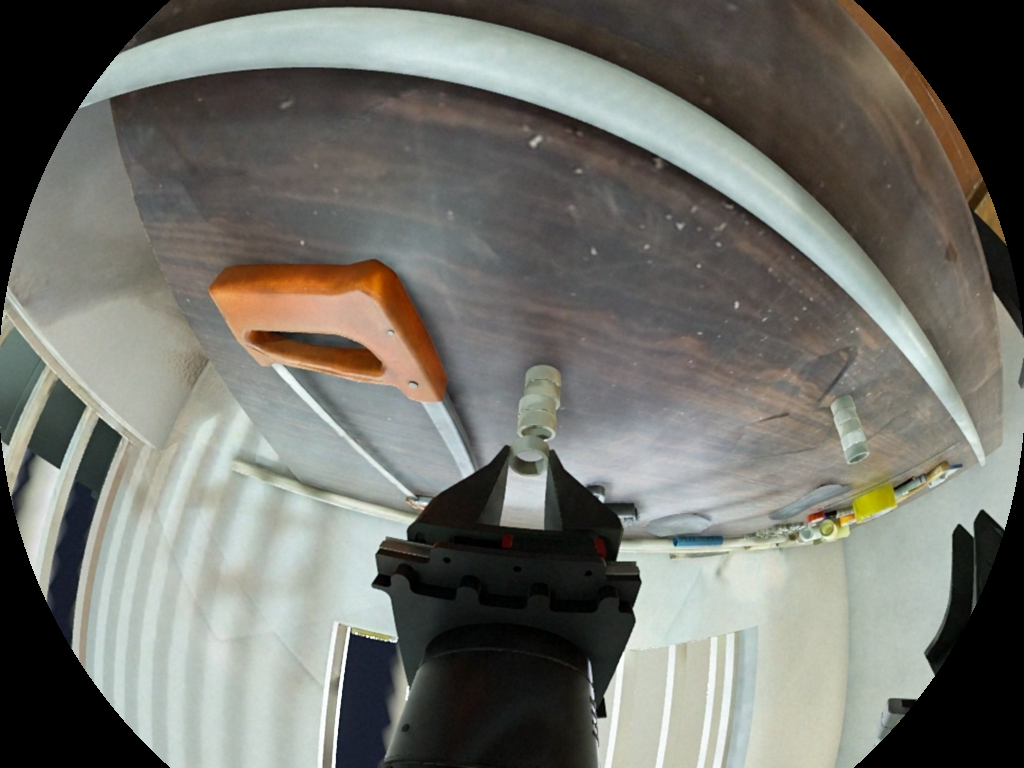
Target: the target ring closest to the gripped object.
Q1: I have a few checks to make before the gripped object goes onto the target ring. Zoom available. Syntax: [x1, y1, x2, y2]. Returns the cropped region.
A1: [480, 390, 580, 490]
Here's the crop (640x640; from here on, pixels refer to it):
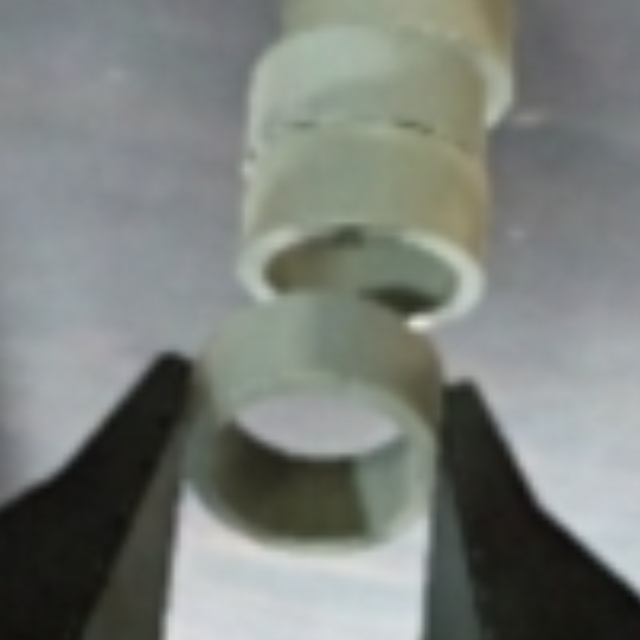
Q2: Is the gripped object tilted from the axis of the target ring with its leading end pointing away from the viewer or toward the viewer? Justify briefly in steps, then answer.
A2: If it were straight, the gripped object would be seen about 65° from end-on
It's seen about 43° from end-on
Its rear end leans 65 - 43 = 22° toward the viewer, so its leading end points away from the viewer
Answer: away
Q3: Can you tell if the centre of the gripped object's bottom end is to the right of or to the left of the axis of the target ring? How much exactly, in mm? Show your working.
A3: Leading end at (321, 384), target ring at (361, 280)
Gap along the axis ≈ 9.9 mm
Pushed straight on, it lands at (329, 279)
Its miss has a component of 32.1 px to the left
Scale that way ≈ 11.62 px/mm
Offset = 32.1 / 11.62 = 2.8 mm
Answer: 2.8 mm left
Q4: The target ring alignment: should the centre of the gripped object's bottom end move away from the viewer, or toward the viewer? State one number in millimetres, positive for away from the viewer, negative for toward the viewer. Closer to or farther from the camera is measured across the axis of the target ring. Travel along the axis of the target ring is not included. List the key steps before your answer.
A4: Leading end at (321, 384), target ring at (361, 280)
Gap along the axis ≈ 9.9 mm
Pushed straight on, it lands at (329, 279)
Its miss has a component of 1.2 px away from the viewer
Scale that way ≈ 5.3 px/mm
Offset = 1.2 / 5.3 = 0.2 mm
Answer: -0.2
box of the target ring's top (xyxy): [240, 221, 484, 334]
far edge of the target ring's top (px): (356, 334)
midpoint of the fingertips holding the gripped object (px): (309, 519)
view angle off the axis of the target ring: 63°
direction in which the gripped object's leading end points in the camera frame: [0.10, -0.53, 0.84]
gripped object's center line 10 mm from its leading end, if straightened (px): (312, 493)
